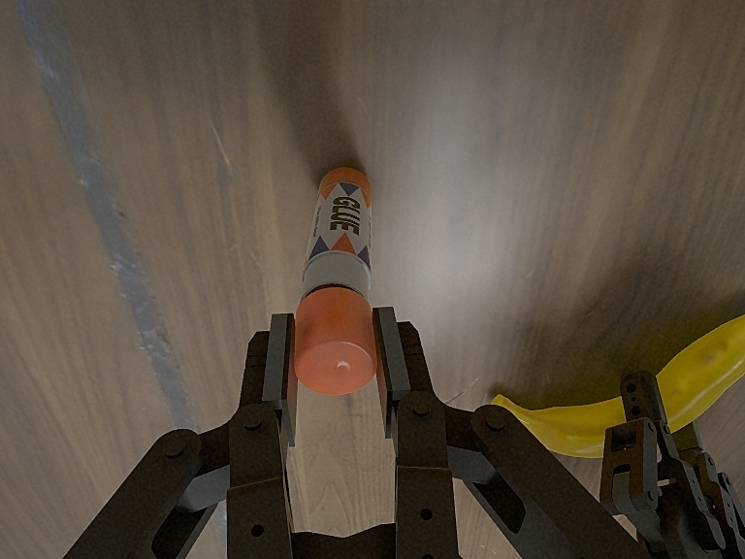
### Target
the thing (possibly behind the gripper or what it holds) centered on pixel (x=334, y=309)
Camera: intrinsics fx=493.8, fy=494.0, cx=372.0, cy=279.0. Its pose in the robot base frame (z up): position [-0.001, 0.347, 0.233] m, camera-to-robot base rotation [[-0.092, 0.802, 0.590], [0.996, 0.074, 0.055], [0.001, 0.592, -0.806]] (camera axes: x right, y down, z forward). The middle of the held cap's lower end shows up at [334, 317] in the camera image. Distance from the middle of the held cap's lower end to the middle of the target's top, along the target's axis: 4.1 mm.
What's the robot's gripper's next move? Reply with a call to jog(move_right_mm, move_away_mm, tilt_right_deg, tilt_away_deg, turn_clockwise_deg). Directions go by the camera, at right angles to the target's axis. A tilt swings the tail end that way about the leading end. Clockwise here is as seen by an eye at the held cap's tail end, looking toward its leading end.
jog(-0.3, -0.4, -5, 0, 0)

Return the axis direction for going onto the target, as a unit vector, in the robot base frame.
[0.00, 0.00, -1.00]

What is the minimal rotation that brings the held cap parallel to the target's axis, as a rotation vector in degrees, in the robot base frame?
[5, 0, 0]

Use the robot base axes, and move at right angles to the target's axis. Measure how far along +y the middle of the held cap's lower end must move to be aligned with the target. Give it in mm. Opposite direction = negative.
0

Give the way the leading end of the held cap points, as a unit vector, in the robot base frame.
[0.00, -0.09, -1.00]
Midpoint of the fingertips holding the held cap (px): [335, 343]
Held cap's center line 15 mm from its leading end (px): [335, 347]
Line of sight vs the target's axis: 40 degrees
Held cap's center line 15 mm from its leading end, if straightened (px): [331, 347]
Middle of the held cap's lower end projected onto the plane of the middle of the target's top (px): [334, 310]
